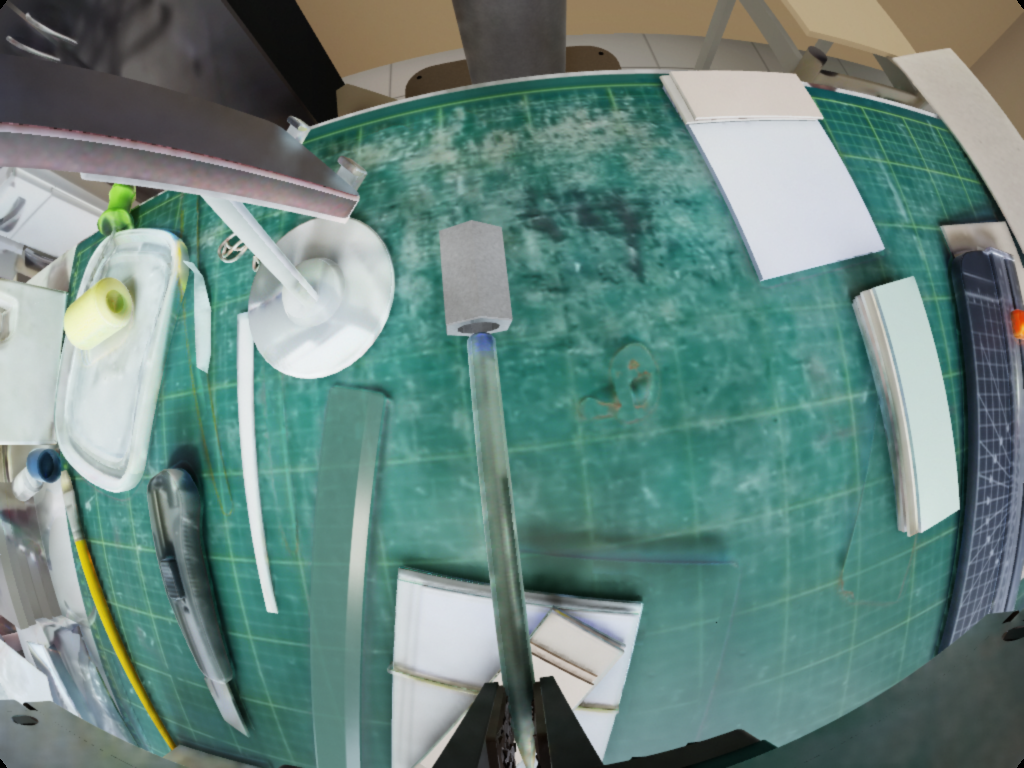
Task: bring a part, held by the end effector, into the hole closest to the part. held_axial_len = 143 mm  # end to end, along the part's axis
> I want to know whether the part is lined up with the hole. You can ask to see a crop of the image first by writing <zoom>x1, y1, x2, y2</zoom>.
<zoom>400, 280, 550, 430</zoom>
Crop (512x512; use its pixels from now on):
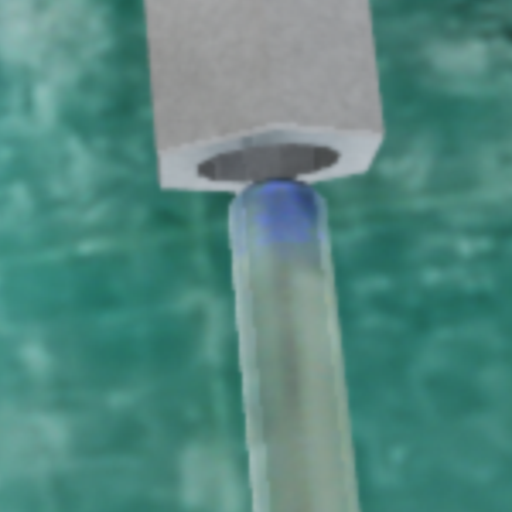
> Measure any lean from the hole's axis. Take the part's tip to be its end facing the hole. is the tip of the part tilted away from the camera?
yes
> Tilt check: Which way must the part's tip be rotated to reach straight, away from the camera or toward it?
The tip must be rotated 14° toward the camera.
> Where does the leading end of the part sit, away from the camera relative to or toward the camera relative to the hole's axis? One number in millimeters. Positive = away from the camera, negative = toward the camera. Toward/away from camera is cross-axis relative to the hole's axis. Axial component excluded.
-9.9
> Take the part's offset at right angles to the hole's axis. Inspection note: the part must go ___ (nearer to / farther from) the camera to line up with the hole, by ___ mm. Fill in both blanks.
Farther from, 9.9 mm
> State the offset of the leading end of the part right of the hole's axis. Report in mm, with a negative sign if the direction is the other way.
0.4
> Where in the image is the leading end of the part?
[275, 195]
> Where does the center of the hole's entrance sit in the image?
[268, 164]
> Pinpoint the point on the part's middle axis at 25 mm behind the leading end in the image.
[299, 441]
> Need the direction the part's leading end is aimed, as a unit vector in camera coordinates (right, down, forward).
[-0.11, -0.93, 0.35]
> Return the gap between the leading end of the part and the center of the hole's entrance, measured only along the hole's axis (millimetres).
5.8 mm
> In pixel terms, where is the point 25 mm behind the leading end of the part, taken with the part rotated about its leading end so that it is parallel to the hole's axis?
[302, 452]
